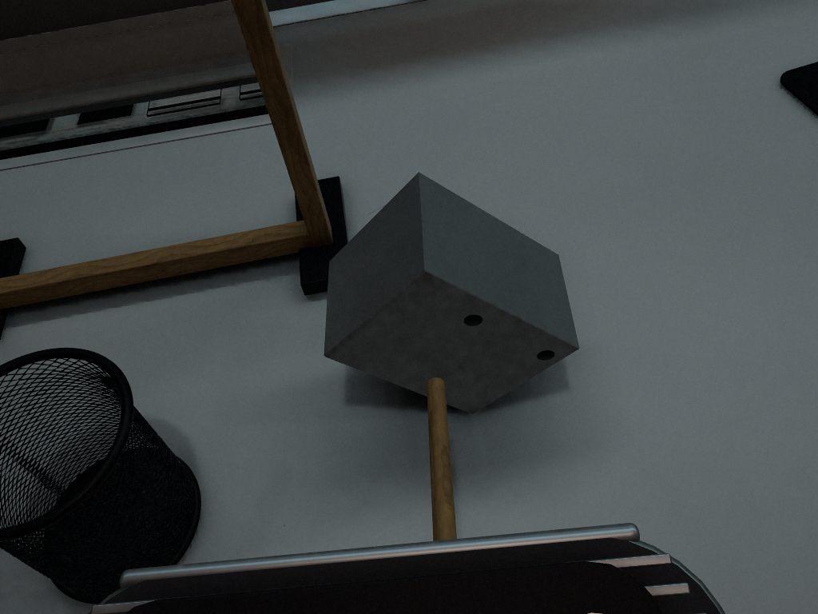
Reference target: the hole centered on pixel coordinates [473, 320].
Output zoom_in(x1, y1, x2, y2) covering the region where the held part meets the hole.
zoom_in(370, 270, 540, 440)
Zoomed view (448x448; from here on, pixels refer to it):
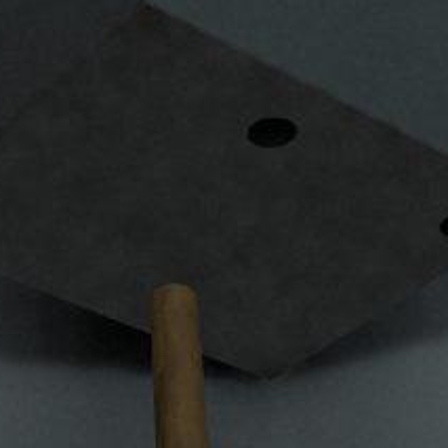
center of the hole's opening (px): [272, 132]
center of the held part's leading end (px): [173, 298]
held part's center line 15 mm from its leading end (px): [176, 357]
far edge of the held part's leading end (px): [175, 316]
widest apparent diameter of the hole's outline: 50 px
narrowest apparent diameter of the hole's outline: 30 px
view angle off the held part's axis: 39°
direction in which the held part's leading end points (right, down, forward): [-0.01, -0.54, 0.84]
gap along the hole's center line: 30 mm
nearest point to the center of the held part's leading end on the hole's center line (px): [288, 278]
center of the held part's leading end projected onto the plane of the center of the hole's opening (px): [164, 152]
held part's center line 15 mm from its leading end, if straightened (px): [178, 377]
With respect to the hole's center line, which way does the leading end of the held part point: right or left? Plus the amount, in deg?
1° left
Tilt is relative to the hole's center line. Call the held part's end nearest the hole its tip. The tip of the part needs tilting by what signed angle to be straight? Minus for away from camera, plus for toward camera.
+19°
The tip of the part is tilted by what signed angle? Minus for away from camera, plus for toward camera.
-19°
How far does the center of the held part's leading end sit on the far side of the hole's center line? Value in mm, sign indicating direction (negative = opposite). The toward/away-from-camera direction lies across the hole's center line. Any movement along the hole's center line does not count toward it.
3
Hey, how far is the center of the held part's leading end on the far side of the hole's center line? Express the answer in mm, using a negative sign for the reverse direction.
3
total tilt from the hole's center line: 19°
